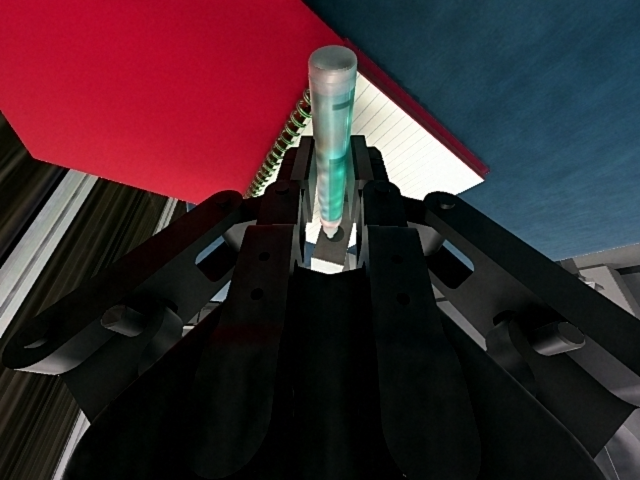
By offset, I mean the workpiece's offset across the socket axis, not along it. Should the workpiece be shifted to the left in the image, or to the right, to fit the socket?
It should be shifted to the right.
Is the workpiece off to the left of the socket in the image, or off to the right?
It's off to the left.
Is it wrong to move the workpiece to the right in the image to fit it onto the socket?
No
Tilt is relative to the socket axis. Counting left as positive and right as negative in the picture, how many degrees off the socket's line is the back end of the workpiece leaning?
4°
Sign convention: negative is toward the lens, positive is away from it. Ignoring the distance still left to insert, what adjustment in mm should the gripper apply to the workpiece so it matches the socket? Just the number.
9.2
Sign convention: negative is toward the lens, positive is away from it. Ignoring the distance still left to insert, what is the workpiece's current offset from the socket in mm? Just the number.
-9.2
